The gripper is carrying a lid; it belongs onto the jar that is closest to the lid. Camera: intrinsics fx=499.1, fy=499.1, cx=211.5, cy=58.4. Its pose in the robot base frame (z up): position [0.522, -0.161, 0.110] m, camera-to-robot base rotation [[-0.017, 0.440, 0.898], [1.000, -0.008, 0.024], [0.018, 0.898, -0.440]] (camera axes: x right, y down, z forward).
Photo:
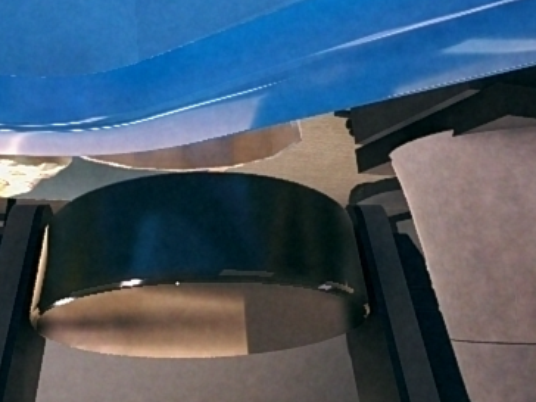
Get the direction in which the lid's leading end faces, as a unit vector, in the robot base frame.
[0.23, -0.01, -0.97]

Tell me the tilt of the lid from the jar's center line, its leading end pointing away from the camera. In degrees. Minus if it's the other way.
14

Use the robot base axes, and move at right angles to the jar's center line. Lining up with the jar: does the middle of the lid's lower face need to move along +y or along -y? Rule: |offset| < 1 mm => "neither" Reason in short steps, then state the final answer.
Move right ≈ -4.6 mm, along [0.02, 1.00, 0.00]
Move farther from the camera ≈ 0.5 mm, along [1.00, -0.02, 0.00]
y: -4.6 × 1.0 + 0.5 × -0.02 = -4.6 mm
Final answer: -y

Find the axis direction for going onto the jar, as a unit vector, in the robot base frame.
[0.00, 0.00, -1.00]

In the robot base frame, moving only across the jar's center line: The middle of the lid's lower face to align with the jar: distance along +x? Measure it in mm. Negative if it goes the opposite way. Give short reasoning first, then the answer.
Move right ≈ -4.6 mm, along [0.02, 1.00, 0.00]
Move farther from the camera ≈ 0.5 mm, along [1.00, -0.02, 0.00]
x: -4.6 × 0.02 + 0.5 × 1.0 = 0.4 mm
Final answer: 0.4
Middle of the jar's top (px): [180, 142]
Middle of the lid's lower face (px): [200, 238]
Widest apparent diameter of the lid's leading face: 304 px
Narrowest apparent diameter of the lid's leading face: 113 px
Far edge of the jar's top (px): [181, 171]
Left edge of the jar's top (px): [57, 142]
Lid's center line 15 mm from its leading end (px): [201, 314]
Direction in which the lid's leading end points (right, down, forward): [-0.03, -0.77, 0.64]
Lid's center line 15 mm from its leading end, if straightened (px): [200, 316]
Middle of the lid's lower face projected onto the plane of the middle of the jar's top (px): [199, 141]
